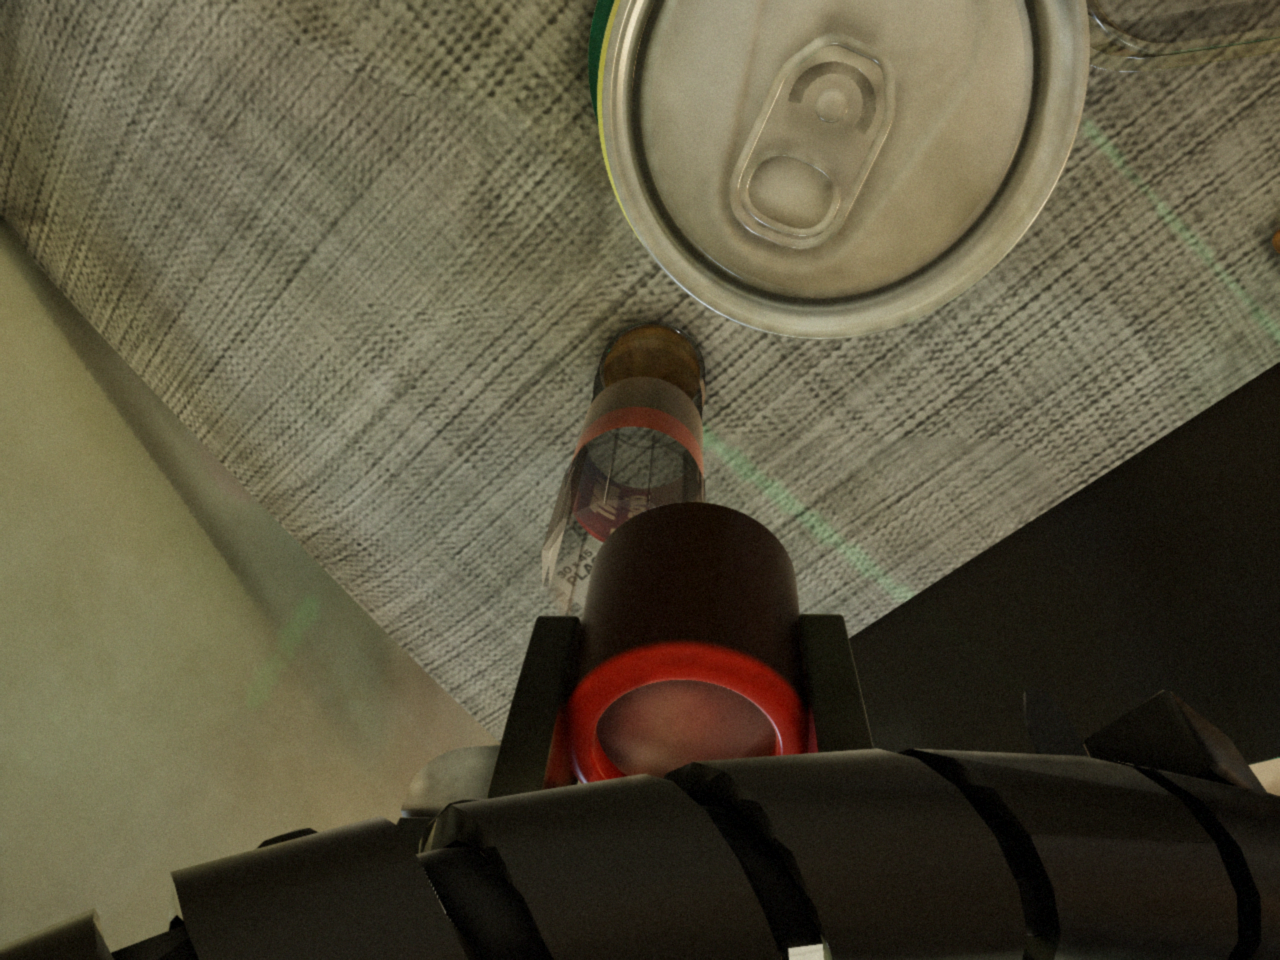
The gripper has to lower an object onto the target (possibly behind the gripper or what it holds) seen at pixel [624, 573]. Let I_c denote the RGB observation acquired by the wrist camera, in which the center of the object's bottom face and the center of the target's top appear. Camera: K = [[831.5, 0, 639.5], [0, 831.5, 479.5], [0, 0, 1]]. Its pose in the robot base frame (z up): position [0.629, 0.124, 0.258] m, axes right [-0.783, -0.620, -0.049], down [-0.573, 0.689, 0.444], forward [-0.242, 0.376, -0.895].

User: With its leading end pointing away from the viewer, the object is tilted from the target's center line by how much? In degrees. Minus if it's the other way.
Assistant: -3.5
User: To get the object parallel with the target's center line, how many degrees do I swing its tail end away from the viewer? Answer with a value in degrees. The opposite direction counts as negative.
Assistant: -3.5
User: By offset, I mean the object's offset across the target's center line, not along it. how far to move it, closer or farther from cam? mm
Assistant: farther, 1 mm
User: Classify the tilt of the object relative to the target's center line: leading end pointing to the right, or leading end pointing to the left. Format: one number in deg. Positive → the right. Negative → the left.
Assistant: 0.8
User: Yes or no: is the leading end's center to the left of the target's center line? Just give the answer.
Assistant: No
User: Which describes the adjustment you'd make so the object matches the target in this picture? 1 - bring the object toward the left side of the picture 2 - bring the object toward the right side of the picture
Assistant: 1
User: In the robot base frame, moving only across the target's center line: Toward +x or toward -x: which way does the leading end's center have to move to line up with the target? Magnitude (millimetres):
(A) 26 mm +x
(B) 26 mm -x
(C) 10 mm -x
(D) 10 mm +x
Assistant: D
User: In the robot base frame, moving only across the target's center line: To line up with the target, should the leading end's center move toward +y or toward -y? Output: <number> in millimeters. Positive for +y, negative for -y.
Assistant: 9
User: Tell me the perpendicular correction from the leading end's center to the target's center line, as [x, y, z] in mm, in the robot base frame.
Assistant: [9.7, 8.8, 0.0]
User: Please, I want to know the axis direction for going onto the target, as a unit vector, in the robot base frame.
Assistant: [0.00, 0.00, -1.00]
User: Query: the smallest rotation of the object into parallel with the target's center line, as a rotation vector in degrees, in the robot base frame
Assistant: [3, 1, 0]
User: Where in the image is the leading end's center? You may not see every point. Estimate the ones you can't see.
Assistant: (692, 589)
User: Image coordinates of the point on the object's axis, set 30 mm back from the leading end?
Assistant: (690, 707)
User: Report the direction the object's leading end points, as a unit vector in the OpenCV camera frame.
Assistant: [0.06, -0.50, 0.87]
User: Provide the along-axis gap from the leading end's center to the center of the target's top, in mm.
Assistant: 7 mm
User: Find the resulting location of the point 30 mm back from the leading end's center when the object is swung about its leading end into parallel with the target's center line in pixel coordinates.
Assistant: (693, 699)
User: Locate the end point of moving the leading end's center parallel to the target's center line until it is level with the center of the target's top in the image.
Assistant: (692, 570)
